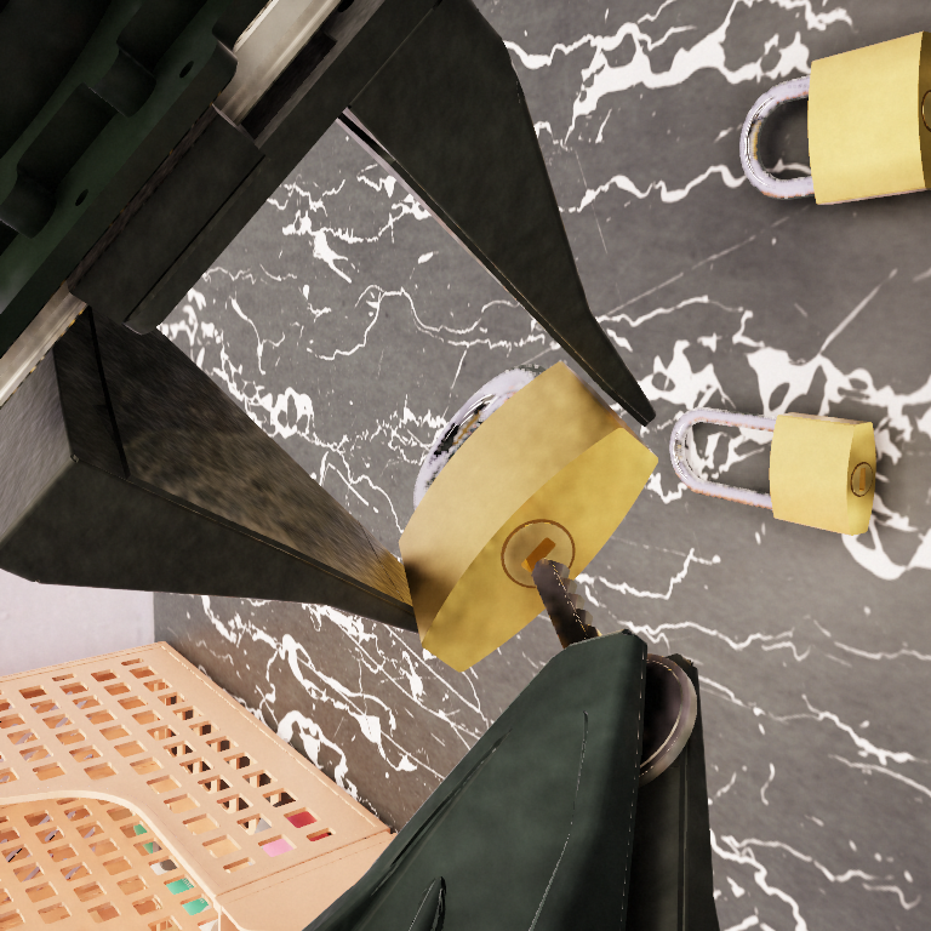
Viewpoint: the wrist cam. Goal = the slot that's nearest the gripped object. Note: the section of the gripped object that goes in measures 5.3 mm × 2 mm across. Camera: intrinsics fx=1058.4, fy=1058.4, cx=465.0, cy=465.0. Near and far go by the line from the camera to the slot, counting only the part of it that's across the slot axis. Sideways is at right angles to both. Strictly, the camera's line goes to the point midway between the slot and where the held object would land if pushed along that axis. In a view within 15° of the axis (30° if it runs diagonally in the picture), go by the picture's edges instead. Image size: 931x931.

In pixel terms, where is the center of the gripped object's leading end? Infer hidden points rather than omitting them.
(541, 563)

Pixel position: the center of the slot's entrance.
(538, 554)

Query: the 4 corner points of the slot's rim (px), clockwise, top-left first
(546, 535), (557, 544), (530, 573), (520, 565)

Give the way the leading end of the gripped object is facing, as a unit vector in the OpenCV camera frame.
[-0.22, -0.51, 0.84]

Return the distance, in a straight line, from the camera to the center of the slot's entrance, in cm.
16.7 cm

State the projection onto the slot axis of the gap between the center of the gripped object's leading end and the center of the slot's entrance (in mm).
10.8

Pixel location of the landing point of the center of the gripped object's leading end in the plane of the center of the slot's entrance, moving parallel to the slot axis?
(525, 533)

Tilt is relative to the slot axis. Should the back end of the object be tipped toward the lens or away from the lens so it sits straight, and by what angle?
Toward the lens, 11.0°

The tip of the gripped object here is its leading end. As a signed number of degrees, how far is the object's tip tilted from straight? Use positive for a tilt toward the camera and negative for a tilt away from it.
+11.0°

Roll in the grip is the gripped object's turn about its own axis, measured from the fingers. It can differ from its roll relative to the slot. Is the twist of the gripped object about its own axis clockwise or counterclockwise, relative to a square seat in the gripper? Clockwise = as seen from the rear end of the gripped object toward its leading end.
clockwise

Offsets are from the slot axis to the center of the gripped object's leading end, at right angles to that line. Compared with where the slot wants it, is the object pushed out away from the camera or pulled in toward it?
Pulled in

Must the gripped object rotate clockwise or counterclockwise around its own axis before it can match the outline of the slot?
counterclockwise

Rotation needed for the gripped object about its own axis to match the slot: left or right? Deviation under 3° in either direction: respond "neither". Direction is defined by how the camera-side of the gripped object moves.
left
